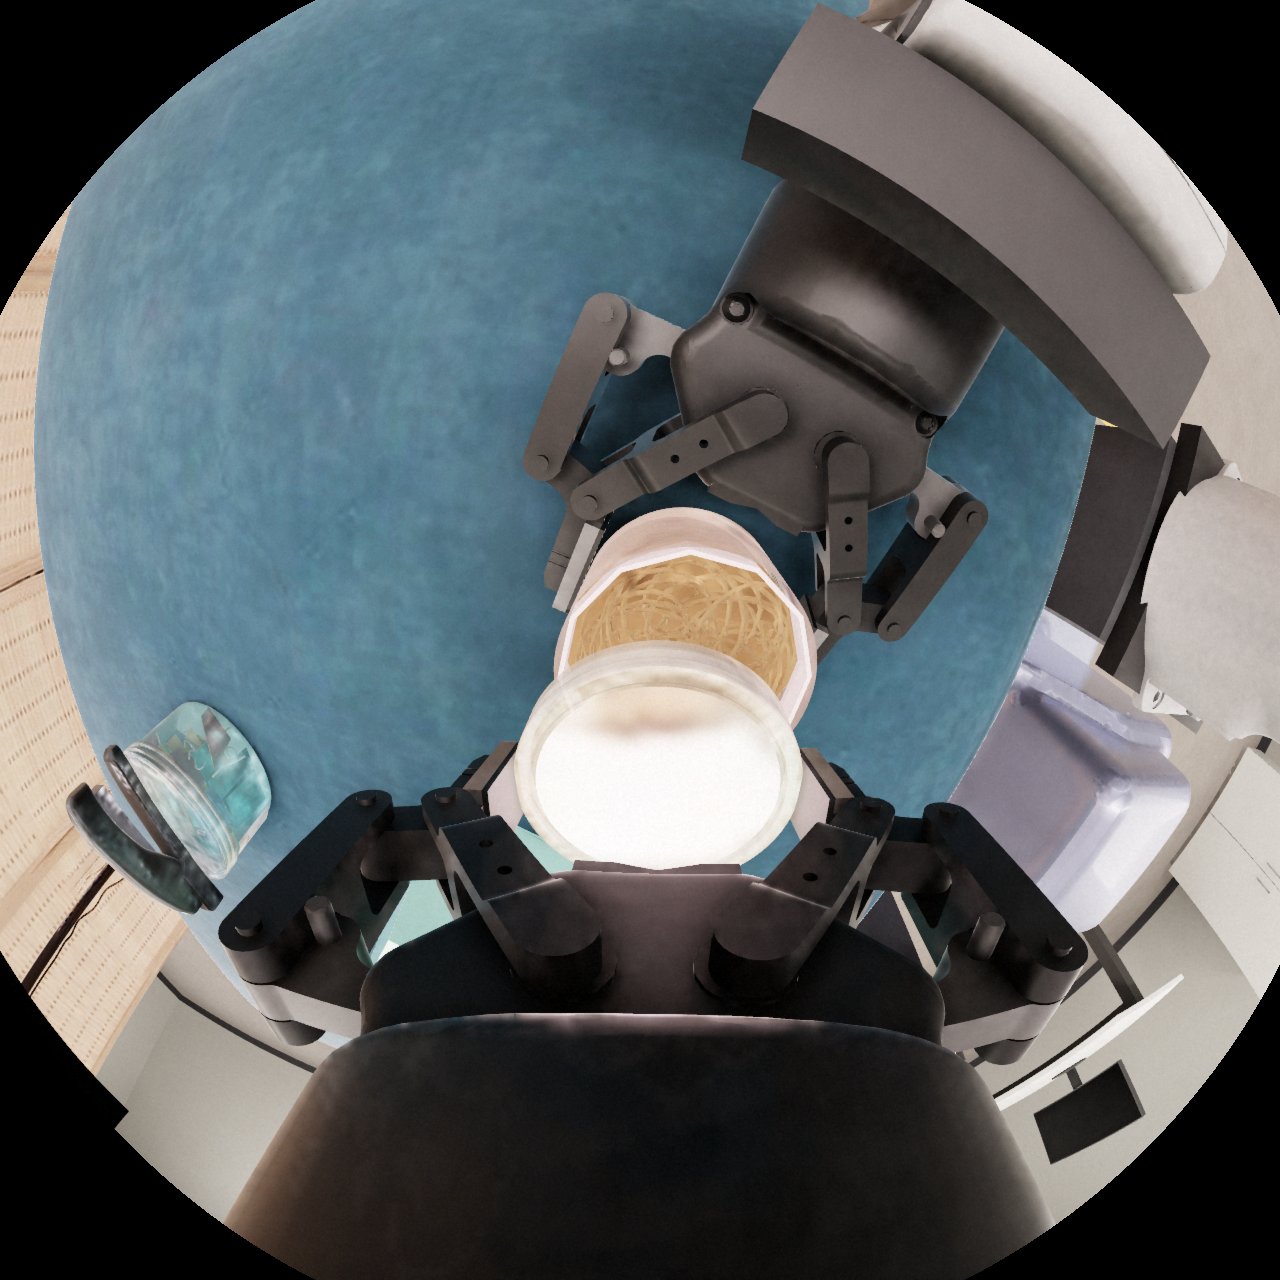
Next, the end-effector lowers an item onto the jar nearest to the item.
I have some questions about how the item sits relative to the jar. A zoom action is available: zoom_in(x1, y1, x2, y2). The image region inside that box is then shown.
zoom_in(390, 390, 1000, 1000)
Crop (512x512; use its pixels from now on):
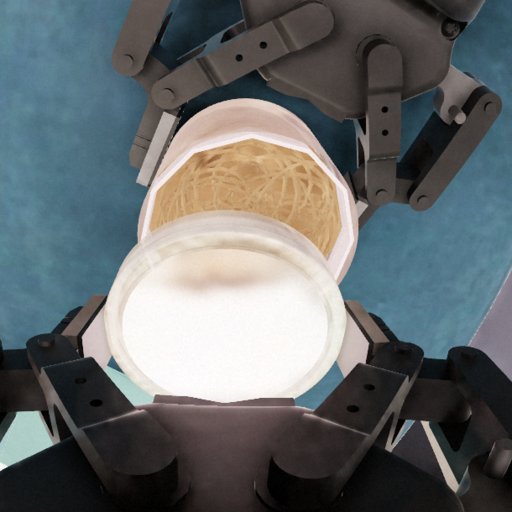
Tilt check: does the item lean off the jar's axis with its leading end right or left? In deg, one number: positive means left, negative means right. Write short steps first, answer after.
Leading end at [225, 314]
10 mm back along its center line: [224, 331]
If it were straight, that would be at [225, 331]
The difference has a component of 0.9 px left
At about 2.89 px/mm, that's 0.9 / 2.89 = 0.3 mm
Its tail end leans asin(0.3 / 10) = 2° that way, so its leading end points right
Answer: -2
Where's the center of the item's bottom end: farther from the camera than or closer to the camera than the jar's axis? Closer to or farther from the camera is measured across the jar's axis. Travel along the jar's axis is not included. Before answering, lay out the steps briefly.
Leading end at [225, 314], jar at [246, 241]
Gap along the axis ≈ 6.2 mm
Pushed straight on, it lands at [224, 304]
Its miss has a component of 60.8 px farther from the camera
Scale that way ≈ 2.32 px/mm
Offset = 60.8 / 2.32 = 26.2 mm
Answer: Farther
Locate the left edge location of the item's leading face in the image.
[115, 317]
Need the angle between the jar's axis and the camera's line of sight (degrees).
28
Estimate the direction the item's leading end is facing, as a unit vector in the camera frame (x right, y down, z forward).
[0.04, -0.40, 0.92]
